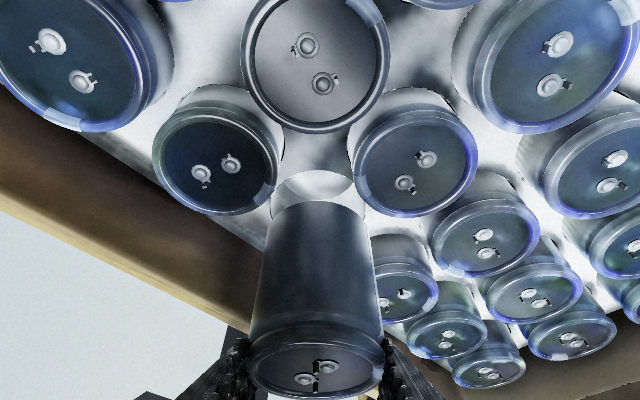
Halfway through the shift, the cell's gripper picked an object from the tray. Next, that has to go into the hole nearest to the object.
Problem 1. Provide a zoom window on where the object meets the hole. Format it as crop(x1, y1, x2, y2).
crop(110, 30, 480, 400)
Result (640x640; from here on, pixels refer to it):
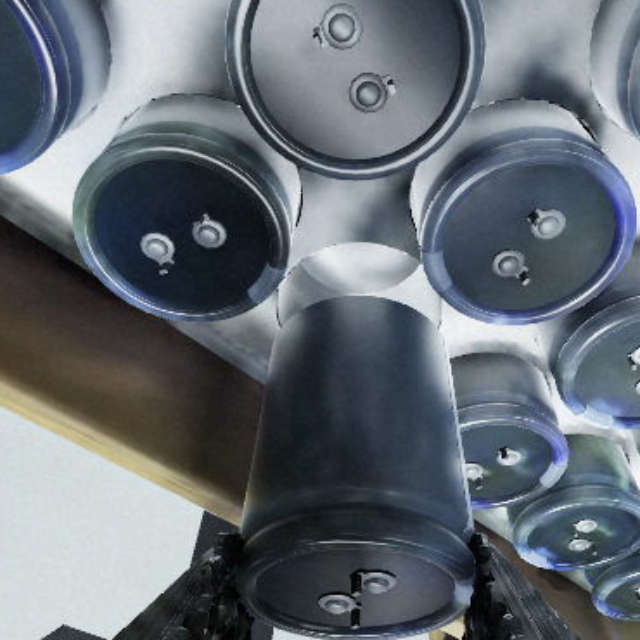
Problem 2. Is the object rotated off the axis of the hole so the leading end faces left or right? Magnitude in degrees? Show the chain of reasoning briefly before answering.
Leading end at (360, 357)
50 mm back along its center line: (356, 599)
If it were straight, that would be at (357, 589)
The difference has a component of 1.2 px left
At about 6.65 px/mm, that's 1.2 / 6.65 = 0.2 mm
Its tail end leans asin(0.2 / 50) = 0° that way
Answer: 0°
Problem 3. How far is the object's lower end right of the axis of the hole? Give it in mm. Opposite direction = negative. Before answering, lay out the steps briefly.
Leading end at (360, 357), hole at (359, 313)
Gap along the axis ≈ 14.9 mm
Pushed straight in, it lands at (360, 314)
Its miss has a component of 0.8 px right
Scale that way ≈ 4.16 px/mm
Offset = 0.8 / 4.16 = 0.2 mm
Answer: +0.2
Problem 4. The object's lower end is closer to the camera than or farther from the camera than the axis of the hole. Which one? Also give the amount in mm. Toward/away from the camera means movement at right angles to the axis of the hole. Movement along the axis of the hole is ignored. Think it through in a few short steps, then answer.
Leading end at (360, 357), hole at (359, 313)
Gap along the axis ≈ 14.9 mm
Pushed straight in, it lands at (360, 314)
Its miss has a component of 1.2 px farther from the camera
Scale that way ≈ 3.24 px/mm
Offset = 1.2 / 3.24 = 0.4 mm
Answer: Farther, 0.4 mm
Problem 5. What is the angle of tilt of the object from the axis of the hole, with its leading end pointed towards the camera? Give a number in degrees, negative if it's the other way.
+4
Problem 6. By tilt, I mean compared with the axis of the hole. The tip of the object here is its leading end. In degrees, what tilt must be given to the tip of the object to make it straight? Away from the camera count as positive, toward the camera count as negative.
+4°
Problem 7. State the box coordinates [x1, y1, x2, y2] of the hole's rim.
[277, 244, 441, 372]
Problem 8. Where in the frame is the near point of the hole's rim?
(360, 243)
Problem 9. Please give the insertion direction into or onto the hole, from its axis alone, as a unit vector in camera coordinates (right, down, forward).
[0.00, -0.60, 0.80]
